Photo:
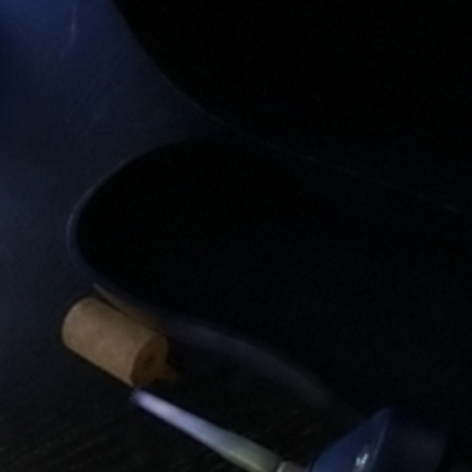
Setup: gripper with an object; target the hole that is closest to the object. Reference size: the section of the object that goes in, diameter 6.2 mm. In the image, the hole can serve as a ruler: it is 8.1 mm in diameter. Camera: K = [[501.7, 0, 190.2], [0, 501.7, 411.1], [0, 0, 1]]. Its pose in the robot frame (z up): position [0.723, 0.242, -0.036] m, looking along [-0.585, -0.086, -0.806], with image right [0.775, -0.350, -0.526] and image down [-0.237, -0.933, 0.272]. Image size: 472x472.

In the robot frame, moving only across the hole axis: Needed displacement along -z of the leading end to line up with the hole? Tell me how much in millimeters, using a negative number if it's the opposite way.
+9.9
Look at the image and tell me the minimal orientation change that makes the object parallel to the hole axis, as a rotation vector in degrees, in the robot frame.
[-3, -3, -1]
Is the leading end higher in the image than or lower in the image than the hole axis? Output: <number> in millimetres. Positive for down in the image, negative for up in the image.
+13.7
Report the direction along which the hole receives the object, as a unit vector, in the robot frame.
[-0.72, 0.70, 0.00]
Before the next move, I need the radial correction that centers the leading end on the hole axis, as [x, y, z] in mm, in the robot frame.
[7.1, 7.2, -9.9]
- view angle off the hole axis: 62°
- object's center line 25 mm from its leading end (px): (190, 424)
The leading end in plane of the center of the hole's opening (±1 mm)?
no
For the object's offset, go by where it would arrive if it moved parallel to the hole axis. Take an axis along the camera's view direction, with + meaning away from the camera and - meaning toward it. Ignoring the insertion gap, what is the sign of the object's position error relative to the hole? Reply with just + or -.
-
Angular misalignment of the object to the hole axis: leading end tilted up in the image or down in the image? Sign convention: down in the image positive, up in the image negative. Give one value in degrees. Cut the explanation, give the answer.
+3
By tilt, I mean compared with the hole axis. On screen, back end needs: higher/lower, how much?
Lower, 3°
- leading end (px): (135, 394)
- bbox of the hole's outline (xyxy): [143, 353, 156, 371]
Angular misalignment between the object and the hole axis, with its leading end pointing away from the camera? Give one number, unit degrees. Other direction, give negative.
-3
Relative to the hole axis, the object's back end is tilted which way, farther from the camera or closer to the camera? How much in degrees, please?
3° farther
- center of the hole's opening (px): (149, 362)
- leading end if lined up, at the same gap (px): (157, 366)
